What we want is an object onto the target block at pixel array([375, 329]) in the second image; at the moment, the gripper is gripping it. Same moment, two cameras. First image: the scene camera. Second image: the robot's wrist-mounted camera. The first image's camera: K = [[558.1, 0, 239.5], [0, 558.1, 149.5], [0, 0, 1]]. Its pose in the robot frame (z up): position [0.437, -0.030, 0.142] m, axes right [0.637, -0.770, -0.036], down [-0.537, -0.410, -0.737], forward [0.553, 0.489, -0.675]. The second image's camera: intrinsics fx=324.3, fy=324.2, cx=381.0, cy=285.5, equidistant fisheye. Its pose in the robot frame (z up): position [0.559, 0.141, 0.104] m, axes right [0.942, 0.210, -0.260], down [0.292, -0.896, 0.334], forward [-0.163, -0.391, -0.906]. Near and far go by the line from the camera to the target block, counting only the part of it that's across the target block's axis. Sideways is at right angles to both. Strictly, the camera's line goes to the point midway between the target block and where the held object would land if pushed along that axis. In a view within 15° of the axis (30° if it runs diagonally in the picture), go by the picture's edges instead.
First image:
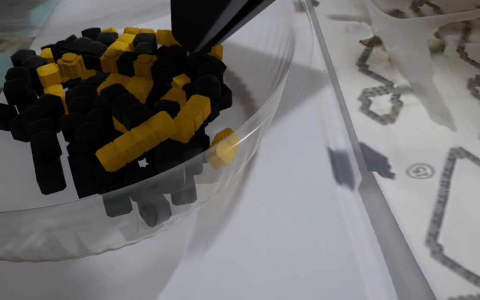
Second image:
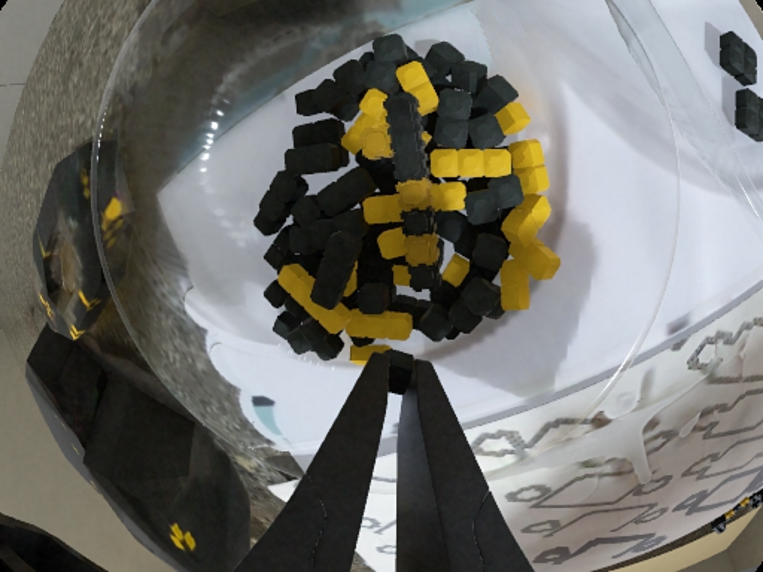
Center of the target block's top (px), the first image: x=189, y=110
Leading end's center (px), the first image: x=197, y=49
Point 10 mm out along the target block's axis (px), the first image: x=186, y=87
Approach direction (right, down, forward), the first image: [0.04, 0.74, 0.67]
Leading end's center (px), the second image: x=395, y=364
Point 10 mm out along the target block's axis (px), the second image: x=365, y=345
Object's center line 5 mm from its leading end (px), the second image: x=396, y=376
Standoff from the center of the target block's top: 19.0 mm
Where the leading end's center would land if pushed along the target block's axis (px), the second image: x=409, y=330
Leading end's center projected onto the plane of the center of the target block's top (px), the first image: x=201, y=92
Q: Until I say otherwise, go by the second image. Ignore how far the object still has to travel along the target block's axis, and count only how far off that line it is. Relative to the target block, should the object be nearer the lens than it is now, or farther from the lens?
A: Farther
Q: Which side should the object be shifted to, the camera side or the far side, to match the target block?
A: The far side, 5.3 mm.
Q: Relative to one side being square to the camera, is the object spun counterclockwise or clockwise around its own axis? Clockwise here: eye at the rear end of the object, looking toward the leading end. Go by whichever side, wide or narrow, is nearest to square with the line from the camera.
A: Clockwise
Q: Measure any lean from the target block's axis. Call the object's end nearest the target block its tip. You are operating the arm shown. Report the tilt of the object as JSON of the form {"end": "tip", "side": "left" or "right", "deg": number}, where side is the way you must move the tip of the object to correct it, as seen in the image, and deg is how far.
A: {"end": "tip", "side": "right", "deg": 15}
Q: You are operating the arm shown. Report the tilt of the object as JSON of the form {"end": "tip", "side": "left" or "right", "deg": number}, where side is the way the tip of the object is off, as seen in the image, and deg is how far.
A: {"end": "tip", "side": "left", "deg": 15}
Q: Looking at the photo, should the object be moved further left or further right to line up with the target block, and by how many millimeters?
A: Further left, 9.5 mm
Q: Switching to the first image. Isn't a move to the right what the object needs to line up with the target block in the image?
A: No
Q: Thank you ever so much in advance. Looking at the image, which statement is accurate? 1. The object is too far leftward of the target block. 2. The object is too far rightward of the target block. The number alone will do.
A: 2
